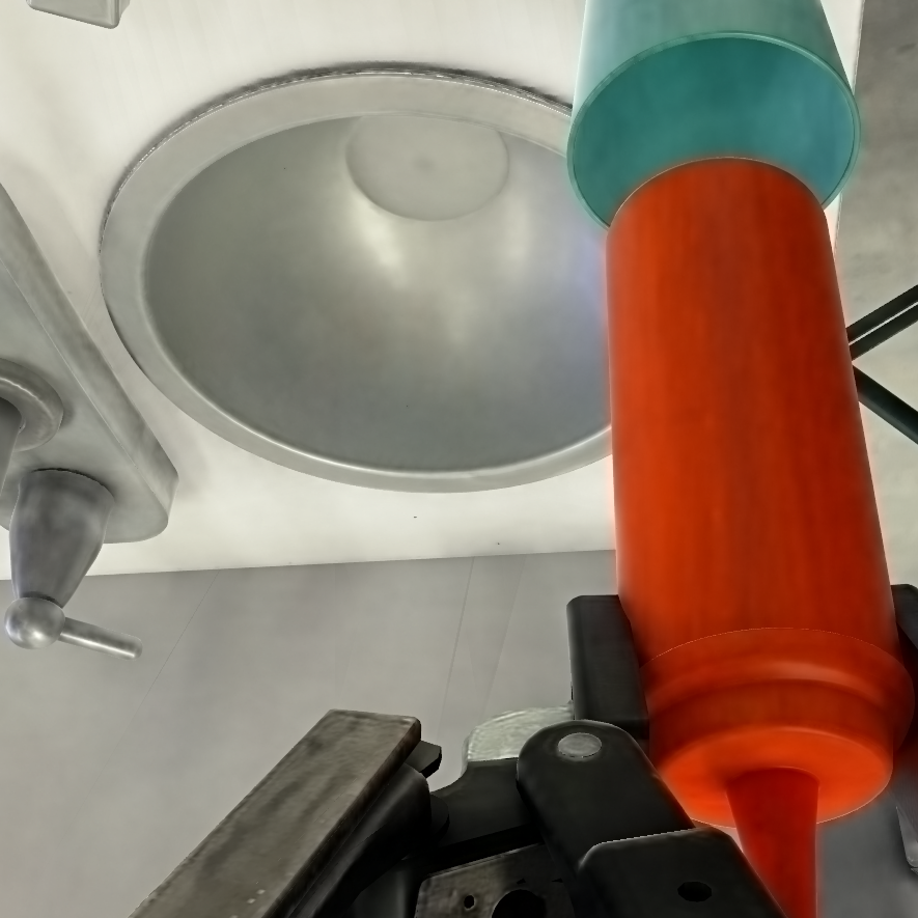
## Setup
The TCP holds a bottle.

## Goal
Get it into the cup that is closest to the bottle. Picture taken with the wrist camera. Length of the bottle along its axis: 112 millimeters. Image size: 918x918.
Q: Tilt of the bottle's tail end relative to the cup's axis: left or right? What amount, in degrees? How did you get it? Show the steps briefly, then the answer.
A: Leading end at (715,243)
50 mm back along its center line: (740,491)
If it were straight, that would be at (739,507)
The difference has a component of 2.7 px right
At about 7.44 px/mm, that's 2.7 / 7.44 = 0.4 mm
Its tail end leans asin(0.4 / 50) = 0° that way
Answer: 0°
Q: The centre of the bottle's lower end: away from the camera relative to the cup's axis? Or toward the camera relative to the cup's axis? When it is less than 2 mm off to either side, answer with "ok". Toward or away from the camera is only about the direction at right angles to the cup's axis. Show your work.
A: Leading end at (715,243), cup at (712,156)
Gap along the axis ≈ 19.9 mm
Pushed straight in, it lands at (707,156)
Its miss has a component of 0.1 px away from the camera
Scale that way ≈ 4.56 px/mm
Offset = 0.1 / 4.56 = 0.0 mm
Answer: ok
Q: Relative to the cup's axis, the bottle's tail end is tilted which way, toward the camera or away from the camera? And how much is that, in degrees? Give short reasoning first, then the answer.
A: Leading end at (715,243)
50 mm back along its center line: (740,491)
If it were straight, that would be at (739,507)
The difference has a component of 15.3 px toward the camera
At about 4.0 px/mm, that's 15.3 / 4.0 = 3.8 mm
Its tail end leans asin(3.8 / 50) = 4° that way, so its leading end points away from the camera
Answer: 4° toward
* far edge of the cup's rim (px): (721,253)
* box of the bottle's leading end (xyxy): [605, 152, 827, 322]
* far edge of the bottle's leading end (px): (722,321)
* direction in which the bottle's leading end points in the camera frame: [0.02, -0.79, 0.61]
